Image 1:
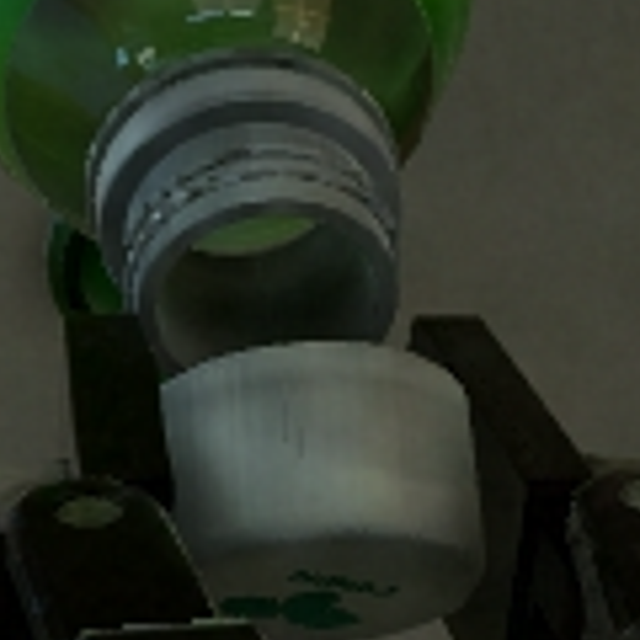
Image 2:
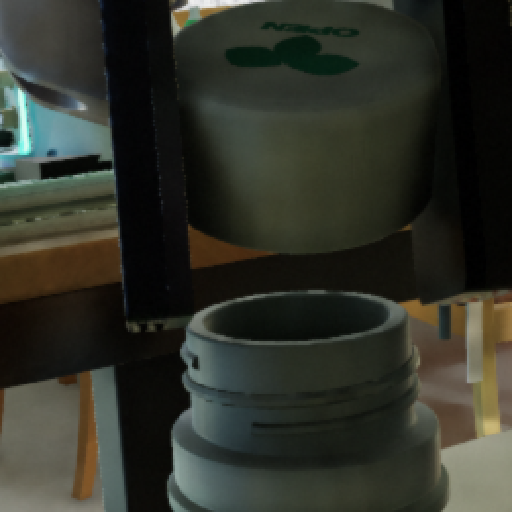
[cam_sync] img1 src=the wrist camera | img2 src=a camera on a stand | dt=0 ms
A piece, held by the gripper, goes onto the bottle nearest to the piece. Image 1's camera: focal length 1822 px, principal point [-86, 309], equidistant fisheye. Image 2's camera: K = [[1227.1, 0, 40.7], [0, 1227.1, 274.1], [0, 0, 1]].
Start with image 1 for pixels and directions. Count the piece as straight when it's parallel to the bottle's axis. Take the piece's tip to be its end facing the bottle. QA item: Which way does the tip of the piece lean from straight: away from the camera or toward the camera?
The tip leans 21° toward the camera.
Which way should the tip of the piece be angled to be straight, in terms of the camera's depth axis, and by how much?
Away from the camera, 21°
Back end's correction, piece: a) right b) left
a
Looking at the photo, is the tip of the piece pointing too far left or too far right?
It's pointing too far right.
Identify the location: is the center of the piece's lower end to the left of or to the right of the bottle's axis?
right
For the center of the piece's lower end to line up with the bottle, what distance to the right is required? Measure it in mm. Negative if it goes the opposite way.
-1.0
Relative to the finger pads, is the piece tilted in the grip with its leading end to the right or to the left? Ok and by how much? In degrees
0°
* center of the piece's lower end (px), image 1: [299, 414]
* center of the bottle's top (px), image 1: [268, 307]
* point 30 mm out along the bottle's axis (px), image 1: [309, 540]
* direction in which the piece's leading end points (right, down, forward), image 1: [0.02, -0.88, 0.48]
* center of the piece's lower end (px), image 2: [296, 187]
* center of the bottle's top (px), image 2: [295, 316]
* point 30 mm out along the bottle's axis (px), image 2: [280, 54]
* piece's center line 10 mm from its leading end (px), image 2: [297, 107]
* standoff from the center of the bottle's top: 15.0 mm
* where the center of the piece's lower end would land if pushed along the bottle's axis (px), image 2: [303, 315]
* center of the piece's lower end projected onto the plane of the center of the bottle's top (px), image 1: [278, 305]
